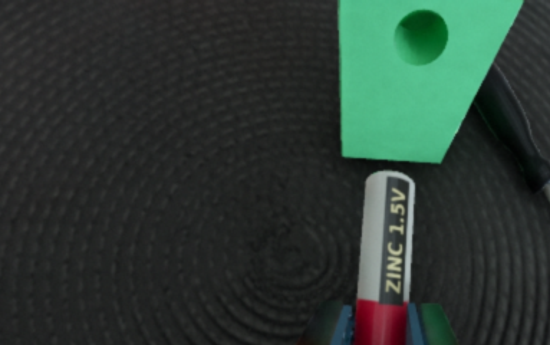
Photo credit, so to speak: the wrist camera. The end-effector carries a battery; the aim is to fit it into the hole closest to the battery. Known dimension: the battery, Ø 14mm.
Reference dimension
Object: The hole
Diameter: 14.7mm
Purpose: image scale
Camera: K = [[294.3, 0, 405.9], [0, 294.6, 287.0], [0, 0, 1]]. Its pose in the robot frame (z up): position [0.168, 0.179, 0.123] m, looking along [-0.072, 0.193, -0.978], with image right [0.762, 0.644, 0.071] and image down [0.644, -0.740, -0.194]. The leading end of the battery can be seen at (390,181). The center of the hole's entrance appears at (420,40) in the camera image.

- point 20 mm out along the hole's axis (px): (426,104)
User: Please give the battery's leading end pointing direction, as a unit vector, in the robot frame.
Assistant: [-0.61, 0.79, 0.04]
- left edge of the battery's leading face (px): (366,180)
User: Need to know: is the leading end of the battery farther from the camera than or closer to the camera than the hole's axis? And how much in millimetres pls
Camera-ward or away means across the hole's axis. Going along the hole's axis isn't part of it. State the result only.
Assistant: farther, 12.1 mm
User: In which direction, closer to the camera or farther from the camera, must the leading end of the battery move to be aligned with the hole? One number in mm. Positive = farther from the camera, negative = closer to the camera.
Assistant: -12.1
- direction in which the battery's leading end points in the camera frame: [0.05, -0.99, 0.16]
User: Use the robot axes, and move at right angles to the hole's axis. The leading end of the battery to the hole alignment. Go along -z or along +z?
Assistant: +z
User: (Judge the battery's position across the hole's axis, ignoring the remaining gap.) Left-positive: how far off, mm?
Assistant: 11.3 mm
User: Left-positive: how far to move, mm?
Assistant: -11.3 mm
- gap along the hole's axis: 33.5 mm
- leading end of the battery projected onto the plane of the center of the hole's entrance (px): (384,83)
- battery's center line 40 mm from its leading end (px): (381,320)
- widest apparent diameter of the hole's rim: 59 px
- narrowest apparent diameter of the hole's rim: 53 px
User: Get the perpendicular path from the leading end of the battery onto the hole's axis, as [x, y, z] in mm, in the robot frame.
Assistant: [7.0, 6.7, 13.4]
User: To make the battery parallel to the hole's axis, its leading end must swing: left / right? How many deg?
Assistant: left, 7°
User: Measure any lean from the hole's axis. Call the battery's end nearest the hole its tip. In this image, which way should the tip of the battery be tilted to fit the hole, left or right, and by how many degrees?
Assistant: Left, 7 degrees
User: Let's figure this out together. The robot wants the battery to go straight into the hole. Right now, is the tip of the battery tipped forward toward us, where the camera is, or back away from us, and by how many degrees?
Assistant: Forward toward us, 2 degrees.
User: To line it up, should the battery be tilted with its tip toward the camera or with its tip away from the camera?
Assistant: Tilt it 2° with its tip away from the camera.
